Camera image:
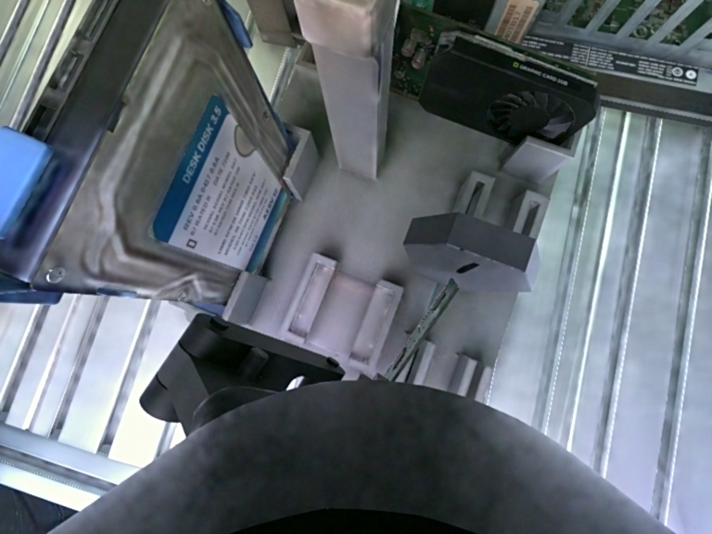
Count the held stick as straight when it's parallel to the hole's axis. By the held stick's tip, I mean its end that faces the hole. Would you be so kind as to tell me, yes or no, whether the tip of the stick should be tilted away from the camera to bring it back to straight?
Yes
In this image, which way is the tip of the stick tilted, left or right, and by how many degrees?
Right, 15 degrees
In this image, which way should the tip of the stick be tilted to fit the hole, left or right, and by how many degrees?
Left, 15 degrees
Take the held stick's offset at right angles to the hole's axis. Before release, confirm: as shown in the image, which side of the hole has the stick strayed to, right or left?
Left
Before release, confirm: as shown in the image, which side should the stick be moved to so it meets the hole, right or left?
Right
